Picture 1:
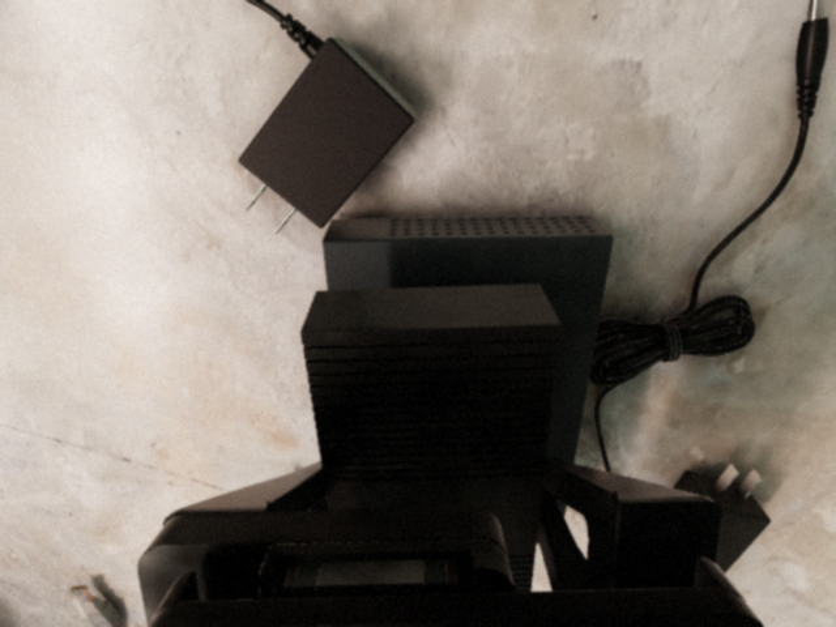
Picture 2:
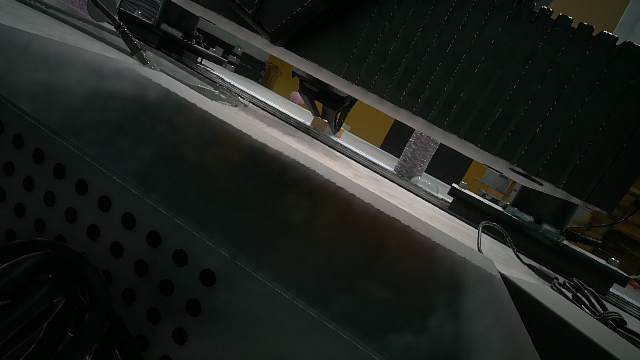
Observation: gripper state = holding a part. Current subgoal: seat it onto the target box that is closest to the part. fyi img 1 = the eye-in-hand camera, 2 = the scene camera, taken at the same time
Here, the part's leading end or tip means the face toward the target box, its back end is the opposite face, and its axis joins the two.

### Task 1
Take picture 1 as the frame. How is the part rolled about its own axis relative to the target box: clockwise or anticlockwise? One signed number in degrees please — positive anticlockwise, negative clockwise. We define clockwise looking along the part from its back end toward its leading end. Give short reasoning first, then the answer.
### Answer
Across its leading end, its midline runs from (340, 464) to (524, 458)
Matched to the target box, that would run from (340, 463) to (524, 460)
So it's rolled about 1° anticlockwise
So: 1
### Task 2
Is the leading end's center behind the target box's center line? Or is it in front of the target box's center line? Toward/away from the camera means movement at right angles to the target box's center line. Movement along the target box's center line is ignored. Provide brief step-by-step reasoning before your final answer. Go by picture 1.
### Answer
Picture 1: leading end at (432, 461), target box at (461, 419)
Picture 2: leading end at (314, 74), target box at (243, 151)
Let g be the gap along the axis, d the offset away from picture 1's camera, and s the offset to the right in picture 1
s ≈ -12.8 mm
In picture 1 it looks 13.7 mm out along the axis: 0.65 g + 0.76 d + 0.03 s = 13.7
In picture 2 it looks 28.8 mm out along the axis: 0.98 g + 0.08 d - 0.19 s = 28.8
Solving: g = 27.3 mm, d = -4.8 mm
So: in front
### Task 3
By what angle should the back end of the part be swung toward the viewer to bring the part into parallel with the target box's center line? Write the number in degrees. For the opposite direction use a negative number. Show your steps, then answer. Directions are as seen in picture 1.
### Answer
If it were straight, the part would be seen about 44° from end-on
It's seen about 44° from end-on
Its back end leans 44 - 44 = 0°
So: 0
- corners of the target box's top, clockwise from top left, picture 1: (320, 240), (615, 236), (560, 545), (354, 548)
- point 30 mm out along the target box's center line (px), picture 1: (468, 474)
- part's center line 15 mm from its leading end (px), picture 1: (433, 493)
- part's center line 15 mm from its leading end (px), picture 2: (338, 25)
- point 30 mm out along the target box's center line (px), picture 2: (291, 48)
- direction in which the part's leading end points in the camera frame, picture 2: [-0.46, 0.87, 0.20]
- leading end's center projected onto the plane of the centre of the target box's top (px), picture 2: (274, 157)
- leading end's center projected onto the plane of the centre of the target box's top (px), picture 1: (430, 413)
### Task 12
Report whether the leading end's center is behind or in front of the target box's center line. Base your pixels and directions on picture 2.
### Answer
behind
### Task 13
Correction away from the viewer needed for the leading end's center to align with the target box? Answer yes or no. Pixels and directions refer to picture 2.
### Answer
no
